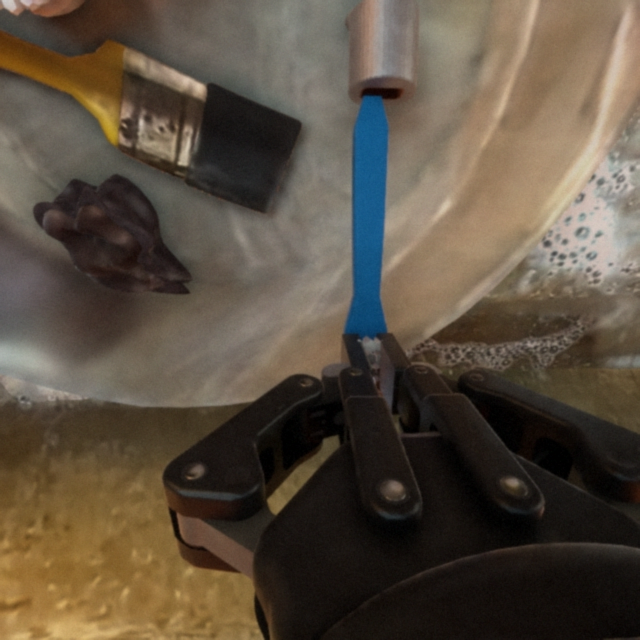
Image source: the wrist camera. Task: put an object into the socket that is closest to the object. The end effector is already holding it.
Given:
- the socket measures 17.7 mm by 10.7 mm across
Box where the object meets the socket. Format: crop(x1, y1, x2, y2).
crop(290, 50, 470, 230)
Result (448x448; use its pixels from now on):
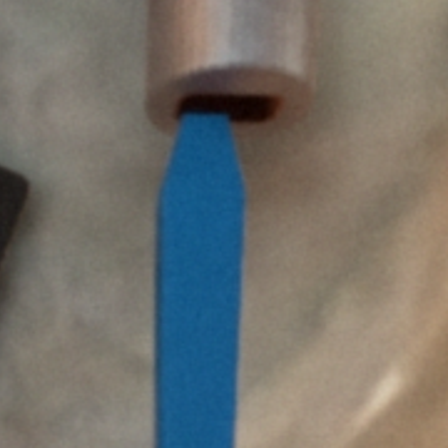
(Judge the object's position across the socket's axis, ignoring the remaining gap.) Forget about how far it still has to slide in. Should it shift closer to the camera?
No
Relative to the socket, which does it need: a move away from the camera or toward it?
away
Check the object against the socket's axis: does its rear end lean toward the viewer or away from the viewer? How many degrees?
Away, 1°
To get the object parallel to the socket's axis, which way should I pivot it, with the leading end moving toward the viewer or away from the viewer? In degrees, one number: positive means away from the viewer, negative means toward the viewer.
1
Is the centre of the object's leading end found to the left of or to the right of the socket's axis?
Left
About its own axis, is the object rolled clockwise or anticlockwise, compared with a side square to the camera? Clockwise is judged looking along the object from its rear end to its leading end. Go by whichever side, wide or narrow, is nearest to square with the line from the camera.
Clockwise
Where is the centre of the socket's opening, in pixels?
[228, 108]
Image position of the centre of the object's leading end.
[202, 120]
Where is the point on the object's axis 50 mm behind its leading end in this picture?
[195, 409]
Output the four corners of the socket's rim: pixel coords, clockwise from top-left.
[184, 93], [284, 96], [269, 123], [175, 120]
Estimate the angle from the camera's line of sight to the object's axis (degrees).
69°
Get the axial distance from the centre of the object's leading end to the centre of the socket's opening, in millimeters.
3 mm
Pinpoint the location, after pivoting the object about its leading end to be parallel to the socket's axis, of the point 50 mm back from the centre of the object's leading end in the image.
[194, 409]
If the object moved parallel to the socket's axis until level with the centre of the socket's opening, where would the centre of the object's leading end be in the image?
[202, 104]
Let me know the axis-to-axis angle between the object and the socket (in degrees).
1°
